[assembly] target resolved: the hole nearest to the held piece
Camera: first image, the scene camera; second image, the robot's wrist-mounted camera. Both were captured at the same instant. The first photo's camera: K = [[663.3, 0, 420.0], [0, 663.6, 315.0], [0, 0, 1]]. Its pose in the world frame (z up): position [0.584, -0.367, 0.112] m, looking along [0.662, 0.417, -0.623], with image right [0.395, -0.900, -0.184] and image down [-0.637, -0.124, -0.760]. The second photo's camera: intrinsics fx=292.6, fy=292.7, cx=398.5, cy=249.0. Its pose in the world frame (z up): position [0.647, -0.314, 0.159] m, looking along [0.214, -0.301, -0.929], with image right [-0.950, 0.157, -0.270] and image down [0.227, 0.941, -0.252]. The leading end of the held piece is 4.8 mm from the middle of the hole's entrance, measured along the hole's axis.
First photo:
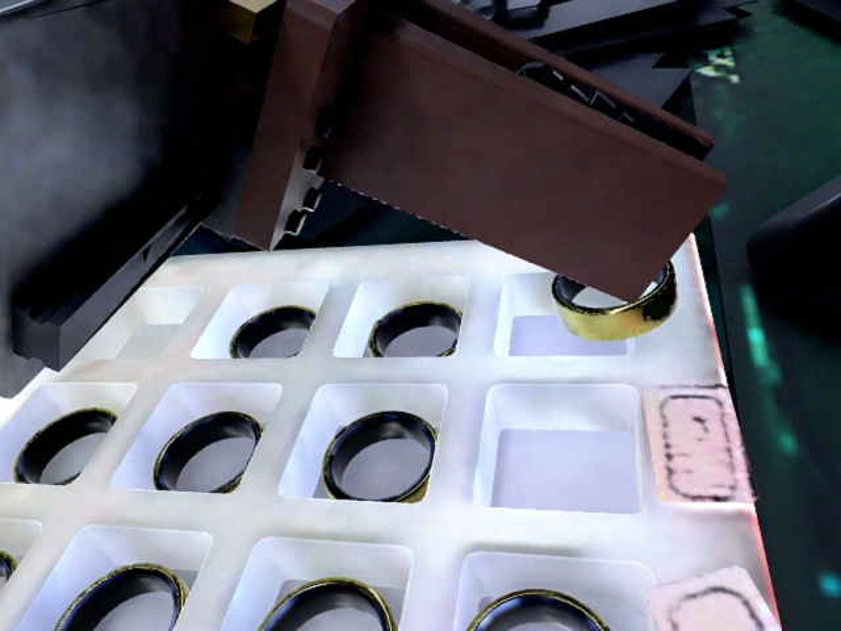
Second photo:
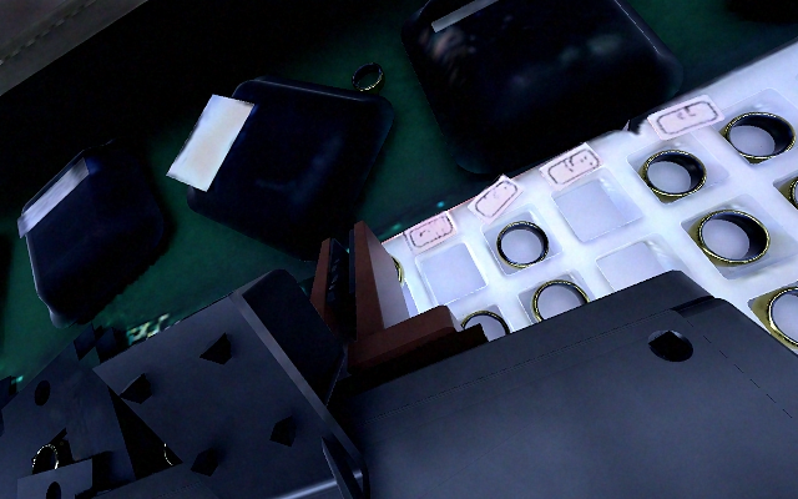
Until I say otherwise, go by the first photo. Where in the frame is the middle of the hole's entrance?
(563, 310)
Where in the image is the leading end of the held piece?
(616, 305)
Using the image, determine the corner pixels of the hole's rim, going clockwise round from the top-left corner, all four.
(505, 274), (627, 269), (634, 354), (494, 355)
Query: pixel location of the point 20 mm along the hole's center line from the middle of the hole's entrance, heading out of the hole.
(558, 232)
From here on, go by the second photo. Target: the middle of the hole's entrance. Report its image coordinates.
(385, 300)
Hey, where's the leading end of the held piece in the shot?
(382, 276)
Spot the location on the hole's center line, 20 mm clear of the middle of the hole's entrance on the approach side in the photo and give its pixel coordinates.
(370, 296)
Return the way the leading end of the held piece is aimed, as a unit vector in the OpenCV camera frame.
[0.27, 0.09, 0.96]
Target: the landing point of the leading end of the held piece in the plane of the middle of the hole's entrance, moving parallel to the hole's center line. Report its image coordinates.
(385, 277)
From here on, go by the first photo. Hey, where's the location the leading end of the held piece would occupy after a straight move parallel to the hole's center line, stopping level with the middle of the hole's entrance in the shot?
(616, 323)
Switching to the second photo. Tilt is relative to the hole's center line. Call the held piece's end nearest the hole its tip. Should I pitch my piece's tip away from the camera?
No.
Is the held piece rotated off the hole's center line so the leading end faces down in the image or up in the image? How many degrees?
Up, 8.8°
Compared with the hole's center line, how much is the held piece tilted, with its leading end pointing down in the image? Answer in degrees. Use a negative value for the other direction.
-8.8
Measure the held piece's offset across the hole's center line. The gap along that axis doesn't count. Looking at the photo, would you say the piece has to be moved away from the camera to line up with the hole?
No
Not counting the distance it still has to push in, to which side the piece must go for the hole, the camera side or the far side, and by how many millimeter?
To the camera side, 4.3 mm.
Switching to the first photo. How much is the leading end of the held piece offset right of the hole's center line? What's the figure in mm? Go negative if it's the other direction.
+10.6
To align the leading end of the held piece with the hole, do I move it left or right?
Left
